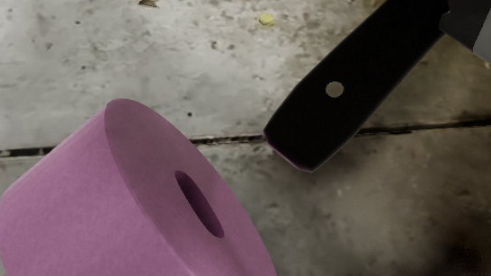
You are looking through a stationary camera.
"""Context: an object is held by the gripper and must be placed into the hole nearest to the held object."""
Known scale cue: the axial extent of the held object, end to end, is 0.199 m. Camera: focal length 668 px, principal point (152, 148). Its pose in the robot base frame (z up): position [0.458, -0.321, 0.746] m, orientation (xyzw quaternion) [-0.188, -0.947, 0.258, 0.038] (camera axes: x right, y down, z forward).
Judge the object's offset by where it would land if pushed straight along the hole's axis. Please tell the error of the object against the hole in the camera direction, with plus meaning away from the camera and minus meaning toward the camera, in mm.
-3.3 mm

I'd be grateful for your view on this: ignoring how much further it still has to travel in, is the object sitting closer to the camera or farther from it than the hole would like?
closer

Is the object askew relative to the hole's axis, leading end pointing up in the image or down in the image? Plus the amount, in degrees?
8° down

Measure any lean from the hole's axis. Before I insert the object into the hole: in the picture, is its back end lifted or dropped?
Lifted

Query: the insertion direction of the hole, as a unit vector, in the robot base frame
[0.84, 0.05, -0.54]

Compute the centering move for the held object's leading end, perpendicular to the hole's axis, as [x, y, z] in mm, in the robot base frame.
[-1.0, -3.2, -1.9]

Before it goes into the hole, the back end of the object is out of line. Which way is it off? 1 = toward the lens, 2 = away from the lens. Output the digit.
2

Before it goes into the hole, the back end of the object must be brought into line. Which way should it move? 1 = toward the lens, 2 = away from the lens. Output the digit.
1

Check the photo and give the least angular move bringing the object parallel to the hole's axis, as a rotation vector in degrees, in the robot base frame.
[-8, 11, -11]

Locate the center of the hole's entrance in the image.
(199, 203)

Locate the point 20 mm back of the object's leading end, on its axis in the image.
(338, 97)

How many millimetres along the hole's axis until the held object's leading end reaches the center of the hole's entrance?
25.1 mm

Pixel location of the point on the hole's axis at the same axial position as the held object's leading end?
(276, 146)

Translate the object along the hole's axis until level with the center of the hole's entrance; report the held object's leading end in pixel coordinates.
(201, 212)
